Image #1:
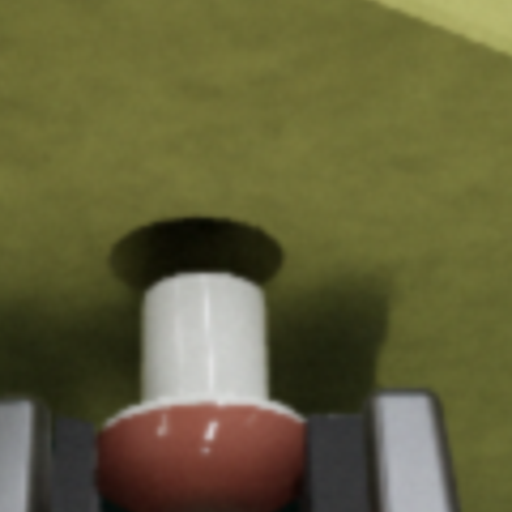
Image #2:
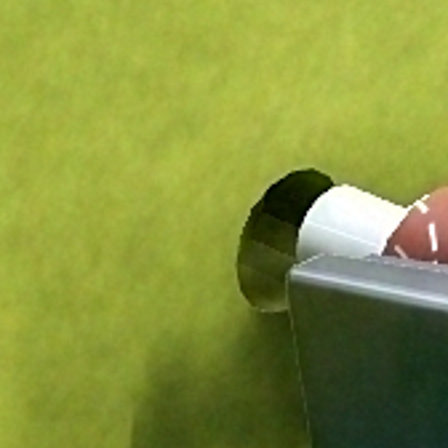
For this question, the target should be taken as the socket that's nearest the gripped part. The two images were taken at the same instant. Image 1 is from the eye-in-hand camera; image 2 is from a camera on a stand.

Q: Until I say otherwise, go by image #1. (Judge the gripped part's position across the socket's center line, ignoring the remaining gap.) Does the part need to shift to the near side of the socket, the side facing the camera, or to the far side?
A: far

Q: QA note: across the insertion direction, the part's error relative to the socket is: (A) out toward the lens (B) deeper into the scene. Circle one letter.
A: A
